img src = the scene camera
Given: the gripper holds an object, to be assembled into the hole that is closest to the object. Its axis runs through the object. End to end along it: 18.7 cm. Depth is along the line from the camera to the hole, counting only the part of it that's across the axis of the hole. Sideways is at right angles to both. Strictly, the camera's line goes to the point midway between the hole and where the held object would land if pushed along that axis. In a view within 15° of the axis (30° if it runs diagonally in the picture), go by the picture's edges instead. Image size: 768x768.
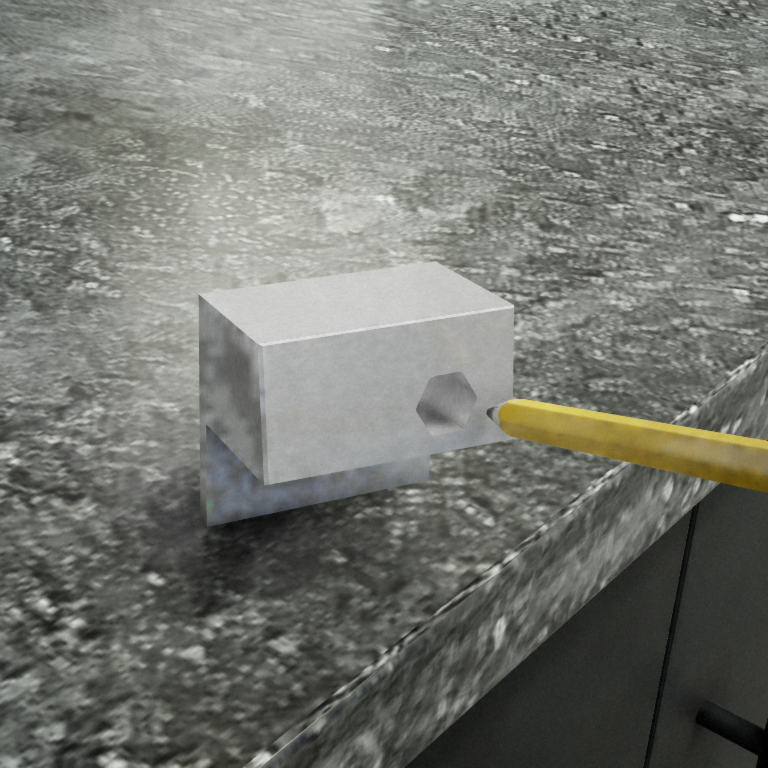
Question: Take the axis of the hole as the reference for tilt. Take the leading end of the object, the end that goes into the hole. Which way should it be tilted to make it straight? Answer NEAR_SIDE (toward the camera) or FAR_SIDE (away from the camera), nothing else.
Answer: NEAR_SIDE
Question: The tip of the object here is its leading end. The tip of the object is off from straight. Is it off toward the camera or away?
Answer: away
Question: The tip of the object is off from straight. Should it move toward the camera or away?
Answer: toward
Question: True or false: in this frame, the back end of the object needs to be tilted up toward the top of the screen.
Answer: False
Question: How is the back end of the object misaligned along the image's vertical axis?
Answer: Tilted up
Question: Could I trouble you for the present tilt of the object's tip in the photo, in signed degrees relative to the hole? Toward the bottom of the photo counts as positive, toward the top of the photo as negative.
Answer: +10.7°
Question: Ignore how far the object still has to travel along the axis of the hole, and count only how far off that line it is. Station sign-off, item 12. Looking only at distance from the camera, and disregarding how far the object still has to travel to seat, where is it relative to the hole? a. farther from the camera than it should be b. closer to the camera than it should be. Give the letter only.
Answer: a
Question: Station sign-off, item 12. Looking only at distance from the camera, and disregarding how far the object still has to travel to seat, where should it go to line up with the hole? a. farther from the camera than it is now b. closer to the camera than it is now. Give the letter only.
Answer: b
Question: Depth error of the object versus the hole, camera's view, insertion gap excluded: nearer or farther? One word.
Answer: farther
